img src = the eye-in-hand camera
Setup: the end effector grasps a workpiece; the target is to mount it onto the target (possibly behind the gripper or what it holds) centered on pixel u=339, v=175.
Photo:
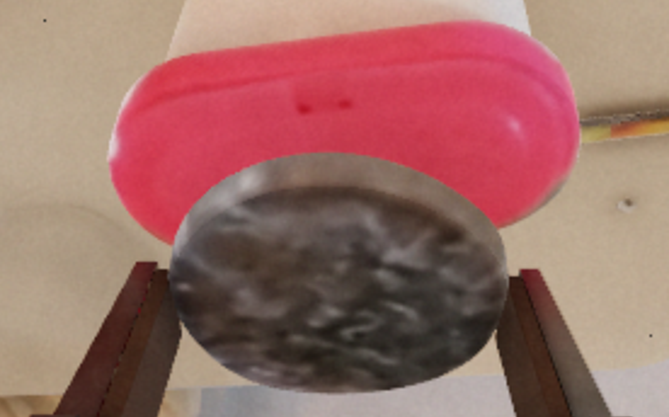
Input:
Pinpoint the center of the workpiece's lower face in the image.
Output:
[337, 277]

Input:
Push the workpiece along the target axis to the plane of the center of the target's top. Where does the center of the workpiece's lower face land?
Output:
[342, 174]

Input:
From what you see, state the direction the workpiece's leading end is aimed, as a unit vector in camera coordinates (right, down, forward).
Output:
[-0.02, -0.83, 0.56]

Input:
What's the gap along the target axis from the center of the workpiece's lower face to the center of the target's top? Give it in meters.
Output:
0.0299 m

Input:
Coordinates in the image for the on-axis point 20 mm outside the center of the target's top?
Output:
[336, 241]

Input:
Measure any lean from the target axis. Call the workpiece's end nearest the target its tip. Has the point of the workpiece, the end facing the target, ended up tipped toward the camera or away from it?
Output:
Toward the camera
